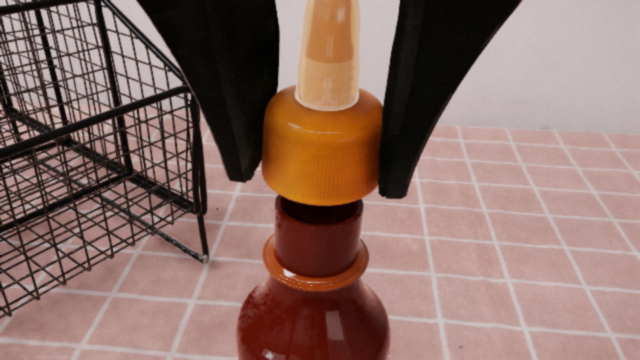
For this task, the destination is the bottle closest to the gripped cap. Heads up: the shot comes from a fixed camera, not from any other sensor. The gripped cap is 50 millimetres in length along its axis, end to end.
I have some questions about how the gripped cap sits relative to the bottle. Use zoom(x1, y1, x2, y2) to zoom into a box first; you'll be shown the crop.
zoom(160, 0, 490, 330)
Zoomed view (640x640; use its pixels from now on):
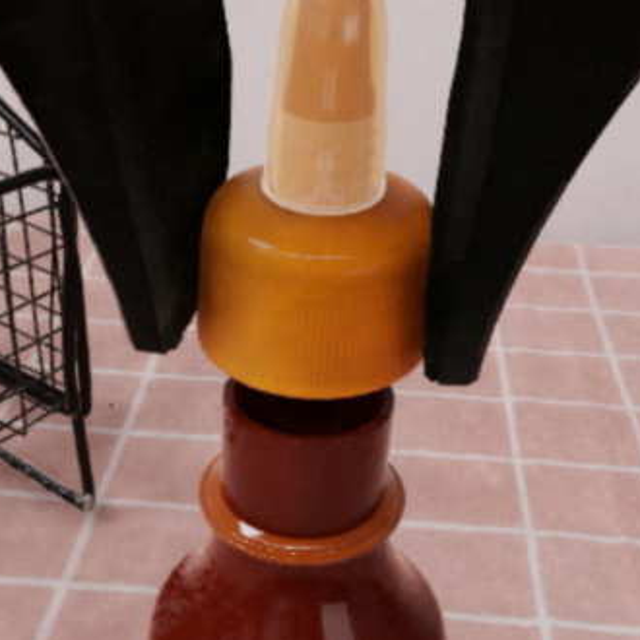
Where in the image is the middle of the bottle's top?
[309, 391]
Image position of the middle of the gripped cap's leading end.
[313, 331]
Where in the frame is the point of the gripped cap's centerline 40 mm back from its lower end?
[326, 43]
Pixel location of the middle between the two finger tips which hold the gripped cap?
[313, 316]
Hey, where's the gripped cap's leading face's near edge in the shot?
[310, 401]
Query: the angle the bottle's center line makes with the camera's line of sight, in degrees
57°
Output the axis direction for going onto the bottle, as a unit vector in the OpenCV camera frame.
[-0.04, 0.86, 0.52]
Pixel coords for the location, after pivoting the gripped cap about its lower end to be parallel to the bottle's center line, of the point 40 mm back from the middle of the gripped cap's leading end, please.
[327, 38]
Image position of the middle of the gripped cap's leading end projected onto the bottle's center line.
[311, 331]
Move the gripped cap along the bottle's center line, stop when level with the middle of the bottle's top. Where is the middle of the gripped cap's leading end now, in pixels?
[311, 391]
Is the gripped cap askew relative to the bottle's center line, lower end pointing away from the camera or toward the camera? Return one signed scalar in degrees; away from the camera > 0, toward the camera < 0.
3
